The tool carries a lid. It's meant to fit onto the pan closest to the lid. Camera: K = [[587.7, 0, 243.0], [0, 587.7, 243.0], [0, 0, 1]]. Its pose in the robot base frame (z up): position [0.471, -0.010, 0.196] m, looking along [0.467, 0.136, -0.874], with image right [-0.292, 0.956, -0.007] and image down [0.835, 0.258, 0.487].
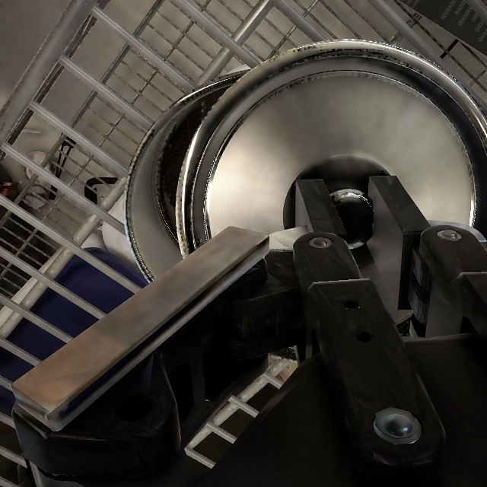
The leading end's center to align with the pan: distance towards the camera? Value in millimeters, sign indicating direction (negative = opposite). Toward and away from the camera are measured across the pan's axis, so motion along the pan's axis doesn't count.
-5.0

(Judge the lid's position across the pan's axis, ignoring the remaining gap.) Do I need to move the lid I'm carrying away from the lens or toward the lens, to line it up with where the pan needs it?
I need to move it away from the lens.

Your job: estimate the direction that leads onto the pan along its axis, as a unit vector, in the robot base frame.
[0.00, 0.00, -1.00]

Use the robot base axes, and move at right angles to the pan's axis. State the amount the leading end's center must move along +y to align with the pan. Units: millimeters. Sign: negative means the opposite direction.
-15.8

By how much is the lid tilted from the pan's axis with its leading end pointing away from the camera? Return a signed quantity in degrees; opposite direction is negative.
14

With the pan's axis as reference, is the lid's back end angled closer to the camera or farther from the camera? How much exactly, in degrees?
closer, 14°

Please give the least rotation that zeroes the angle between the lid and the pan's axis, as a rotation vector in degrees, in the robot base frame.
[-2, 15, 0]

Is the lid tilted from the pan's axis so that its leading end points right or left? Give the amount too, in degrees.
left, 6°

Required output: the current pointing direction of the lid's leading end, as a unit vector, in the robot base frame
[0.26, 0.04, -0.96]
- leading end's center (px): [340, 212]
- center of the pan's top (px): [273, 223]
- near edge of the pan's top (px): [240, 72]
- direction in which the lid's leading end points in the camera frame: [-0.04, -0.24, 0.97]
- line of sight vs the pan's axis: 27°
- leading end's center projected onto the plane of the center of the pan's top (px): [335, 196]
